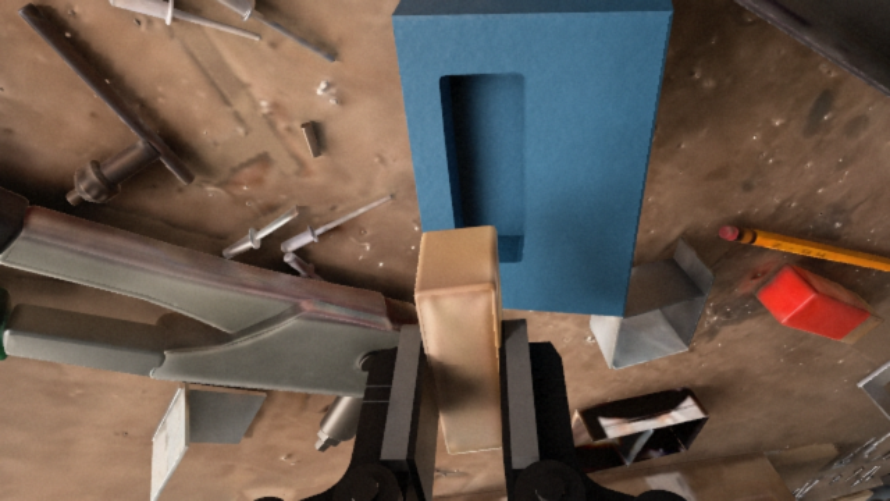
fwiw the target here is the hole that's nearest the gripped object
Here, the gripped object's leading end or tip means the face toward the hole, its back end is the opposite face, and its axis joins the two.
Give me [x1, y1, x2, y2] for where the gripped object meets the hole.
[240, 10, 710, 480]
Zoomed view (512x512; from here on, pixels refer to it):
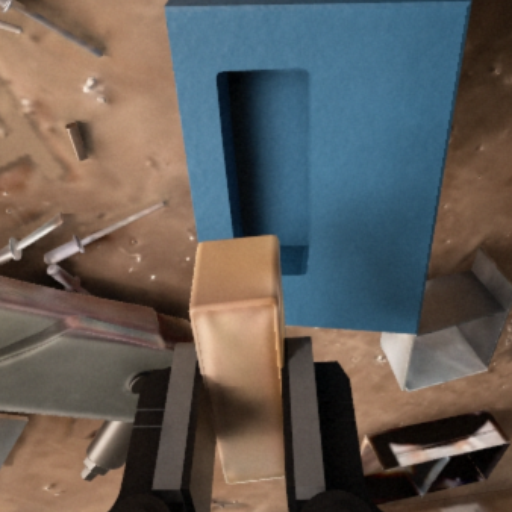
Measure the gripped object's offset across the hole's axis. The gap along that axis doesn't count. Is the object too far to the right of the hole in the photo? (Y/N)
Y
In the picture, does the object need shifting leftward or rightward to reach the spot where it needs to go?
It needs shifting leftward.
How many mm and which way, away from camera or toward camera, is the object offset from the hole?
18.6 mm away from the camera.
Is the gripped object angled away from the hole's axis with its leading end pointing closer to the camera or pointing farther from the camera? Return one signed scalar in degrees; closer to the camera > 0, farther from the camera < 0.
-5
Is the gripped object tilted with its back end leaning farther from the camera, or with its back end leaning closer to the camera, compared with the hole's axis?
Closer
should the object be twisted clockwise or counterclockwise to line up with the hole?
clockwise
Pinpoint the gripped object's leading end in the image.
(250, 337)
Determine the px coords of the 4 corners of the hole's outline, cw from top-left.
(215, 69), (309, 69), (309, 278), (235, 273)
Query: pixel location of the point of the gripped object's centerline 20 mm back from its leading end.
(248, 405)
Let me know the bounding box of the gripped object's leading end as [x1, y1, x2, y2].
[196, 233, 293, 418]
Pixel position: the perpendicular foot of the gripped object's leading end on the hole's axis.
(247, 278)
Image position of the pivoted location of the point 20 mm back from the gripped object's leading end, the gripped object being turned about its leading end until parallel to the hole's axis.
(236, 408)
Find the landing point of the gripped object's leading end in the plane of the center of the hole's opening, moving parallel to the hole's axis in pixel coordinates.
(268, 242)
